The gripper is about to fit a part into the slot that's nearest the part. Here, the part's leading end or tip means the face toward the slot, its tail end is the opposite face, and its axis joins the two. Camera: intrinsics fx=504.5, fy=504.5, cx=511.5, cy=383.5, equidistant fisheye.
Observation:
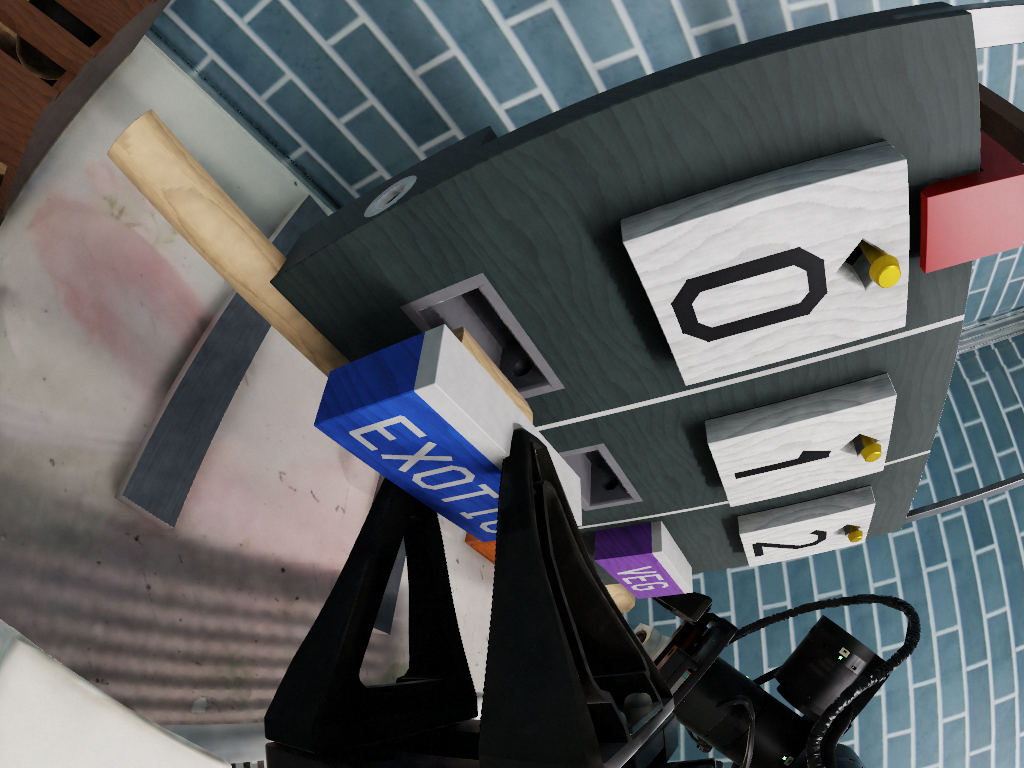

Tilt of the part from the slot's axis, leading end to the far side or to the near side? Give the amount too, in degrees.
0°
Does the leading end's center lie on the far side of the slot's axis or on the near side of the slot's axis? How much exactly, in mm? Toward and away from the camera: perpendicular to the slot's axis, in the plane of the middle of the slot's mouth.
Far side, 3.3 mm
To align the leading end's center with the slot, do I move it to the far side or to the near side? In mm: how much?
Near side, 3.3 mm
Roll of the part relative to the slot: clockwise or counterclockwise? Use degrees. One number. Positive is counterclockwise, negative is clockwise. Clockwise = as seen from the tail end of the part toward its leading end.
-1
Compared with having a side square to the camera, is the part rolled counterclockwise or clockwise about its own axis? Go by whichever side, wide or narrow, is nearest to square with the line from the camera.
Counterclockwise
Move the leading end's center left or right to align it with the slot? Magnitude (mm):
Right, 1.9 mm
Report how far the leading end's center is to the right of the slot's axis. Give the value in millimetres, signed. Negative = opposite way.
-1.9
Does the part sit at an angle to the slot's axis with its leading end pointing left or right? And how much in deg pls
Left, 5°
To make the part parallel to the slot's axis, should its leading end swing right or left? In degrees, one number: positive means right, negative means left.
5
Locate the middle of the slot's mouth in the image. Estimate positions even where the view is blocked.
(486, 349)
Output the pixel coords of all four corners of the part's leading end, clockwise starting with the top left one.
(414, 343), (463, 323), (529, 402), (484, 415)
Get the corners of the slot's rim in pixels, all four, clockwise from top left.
(418, 311), (478, 288), (548, 383), (493, 398)
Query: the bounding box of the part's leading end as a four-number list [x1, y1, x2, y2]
[414, 323, 529, 415]
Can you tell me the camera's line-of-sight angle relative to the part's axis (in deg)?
51°
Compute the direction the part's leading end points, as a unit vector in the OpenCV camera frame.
[0.03, -0.78, 0.62]
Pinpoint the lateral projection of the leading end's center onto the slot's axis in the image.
(483, 368)
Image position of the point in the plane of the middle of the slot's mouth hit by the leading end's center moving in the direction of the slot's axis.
(479, 355)
